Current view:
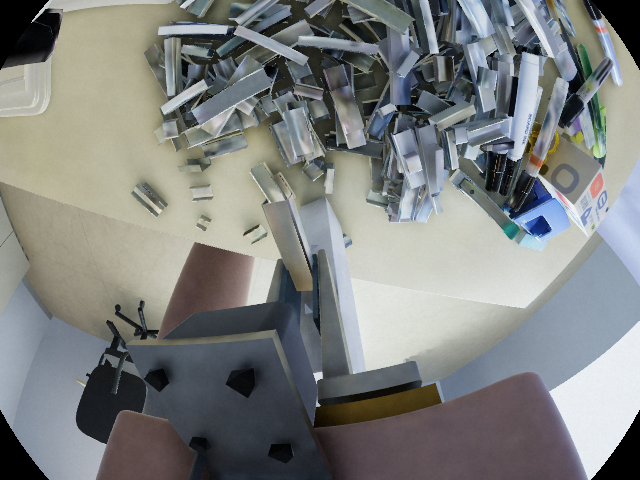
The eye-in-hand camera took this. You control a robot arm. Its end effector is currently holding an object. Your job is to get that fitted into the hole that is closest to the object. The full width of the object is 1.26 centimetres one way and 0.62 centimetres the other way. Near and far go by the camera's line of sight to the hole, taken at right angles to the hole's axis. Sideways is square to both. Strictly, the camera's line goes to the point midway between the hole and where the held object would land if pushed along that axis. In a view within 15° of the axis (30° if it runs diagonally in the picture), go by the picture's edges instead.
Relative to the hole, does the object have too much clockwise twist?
Yes.

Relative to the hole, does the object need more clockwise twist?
No.

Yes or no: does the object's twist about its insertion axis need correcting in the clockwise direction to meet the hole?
No

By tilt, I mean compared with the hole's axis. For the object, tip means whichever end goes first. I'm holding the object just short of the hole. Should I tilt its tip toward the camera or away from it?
Away from the camera.

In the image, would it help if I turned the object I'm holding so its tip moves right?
Yes

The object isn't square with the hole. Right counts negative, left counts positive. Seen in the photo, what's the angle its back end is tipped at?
-14°

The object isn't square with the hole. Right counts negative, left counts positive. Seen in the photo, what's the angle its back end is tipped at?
-14°

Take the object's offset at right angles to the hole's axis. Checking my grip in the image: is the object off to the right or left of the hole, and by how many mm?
Right, 2.7 mm

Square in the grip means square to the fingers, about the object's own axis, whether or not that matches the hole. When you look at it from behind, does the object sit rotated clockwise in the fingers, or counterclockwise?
clockwise
